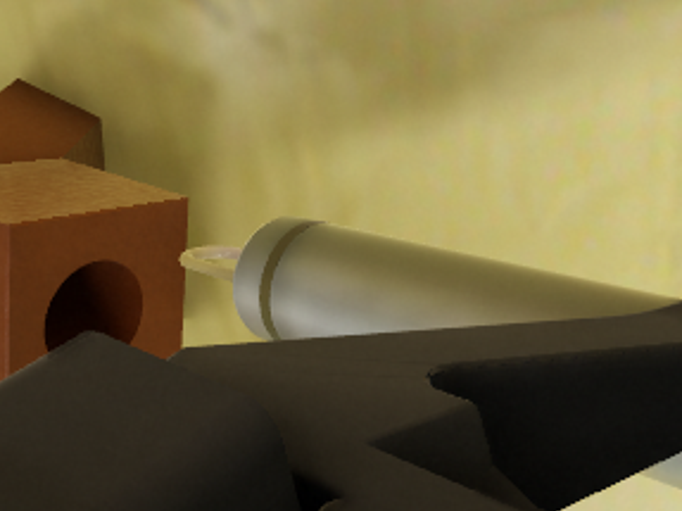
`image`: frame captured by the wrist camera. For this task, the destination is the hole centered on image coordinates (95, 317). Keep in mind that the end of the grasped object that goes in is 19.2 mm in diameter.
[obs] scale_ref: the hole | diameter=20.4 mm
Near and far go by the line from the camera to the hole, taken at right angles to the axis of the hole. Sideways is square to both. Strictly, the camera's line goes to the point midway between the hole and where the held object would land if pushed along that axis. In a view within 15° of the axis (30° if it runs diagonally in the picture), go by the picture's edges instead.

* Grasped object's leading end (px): (194, 252)
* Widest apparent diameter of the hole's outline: 121 px
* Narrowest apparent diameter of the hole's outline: 90 px
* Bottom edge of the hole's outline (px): (70, 372)
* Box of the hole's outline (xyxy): [43, 260, 142, 374]
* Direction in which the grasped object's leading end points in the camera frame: [-0.70, -0.11, 0.71]
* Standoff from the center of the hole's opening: 15 mm
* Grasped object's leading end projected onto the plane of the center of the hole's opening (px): (137, 231)
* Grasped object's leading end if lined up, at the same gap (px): (151, 343)

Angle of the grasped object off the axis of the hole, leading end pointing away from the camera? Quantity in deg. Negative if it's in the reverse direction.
5

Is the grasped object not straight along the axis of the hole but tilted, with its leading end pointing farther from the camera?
Yes

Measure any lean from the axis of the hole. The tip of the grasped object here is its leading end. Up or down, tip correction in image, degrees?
Up 2°

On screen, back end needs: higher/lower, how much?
Lower, 2°
